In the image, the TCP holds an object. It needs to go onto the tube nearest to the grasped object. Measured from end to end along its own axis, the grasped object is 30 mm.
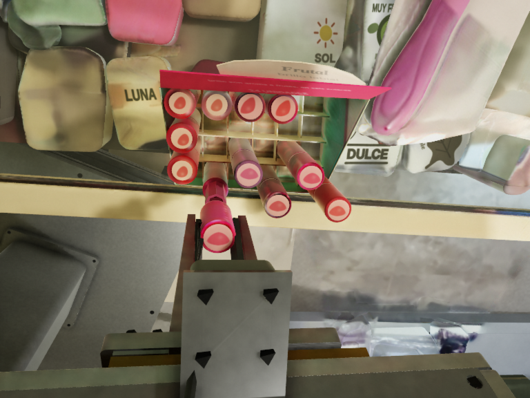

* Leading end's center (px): (215, 214)
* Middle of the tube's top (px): (216, 204)
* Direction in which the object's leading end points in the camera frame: [-0.15, -0.32, 0.94]
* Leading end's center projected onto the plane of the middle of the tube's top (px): (215, 201)
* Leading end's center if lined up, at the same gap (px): (216, 218)
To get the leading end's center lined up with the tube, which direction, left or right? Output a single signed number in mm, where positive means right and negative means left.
0.3
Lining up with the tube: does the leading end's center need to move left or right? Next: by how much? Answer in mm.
Right, 0.3 mm
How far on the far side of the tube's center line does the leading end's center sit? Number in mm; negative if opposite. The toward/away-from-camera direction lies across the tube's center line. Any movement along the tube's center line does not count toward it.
-2.0
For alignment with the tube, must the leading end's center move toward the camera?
No
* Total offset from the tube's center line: 2.0 mm
